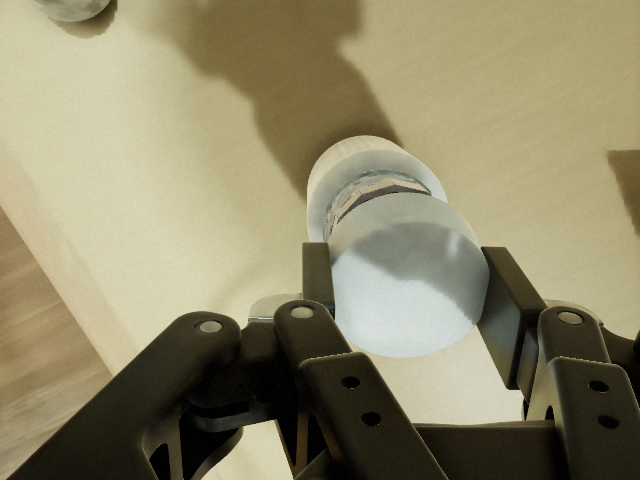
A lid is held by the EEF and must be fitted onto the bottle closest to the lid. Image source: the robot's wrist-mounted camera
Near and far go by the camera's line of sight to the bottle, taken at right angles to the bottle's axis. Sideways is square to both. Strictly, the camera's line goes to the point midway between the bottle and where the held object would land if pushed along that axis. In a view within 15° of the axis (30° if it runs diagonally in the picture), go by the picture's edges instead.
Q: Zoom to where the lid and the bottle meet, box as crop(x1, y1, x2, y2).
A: crop(220, 140, 500, 420)
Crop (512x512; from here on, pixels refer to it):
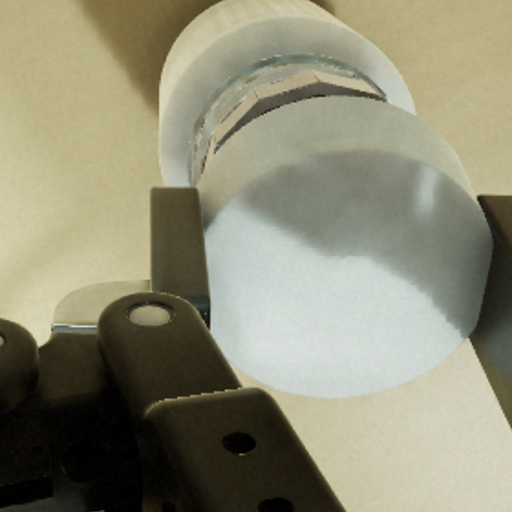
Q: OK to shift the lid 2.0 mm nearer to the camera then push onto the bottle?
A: Not yet. Swing the lid's back end 8° to the right and 13° nearer to the camera, pivoting on its leading end. Then make that move, and push it straight on.
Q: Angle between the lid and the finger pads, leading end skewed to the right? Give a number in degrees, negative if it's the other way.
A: 0
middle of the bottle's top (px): (320, 198)
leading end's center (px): (329, 222)
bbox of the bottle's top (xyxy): [202, 81, 437, 308]
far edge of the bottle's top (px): (371, 295)
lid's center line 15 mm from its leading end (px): (342, 276)
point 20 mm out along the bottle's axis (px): (339, 235)
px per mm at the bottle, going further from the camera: 5.9
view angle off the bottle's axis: 18°
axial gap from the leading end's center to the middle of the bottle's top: 6.8 mm
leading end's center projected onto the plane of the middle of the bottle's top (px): (323, 210)
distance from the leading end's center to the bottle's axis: 2.1 mm
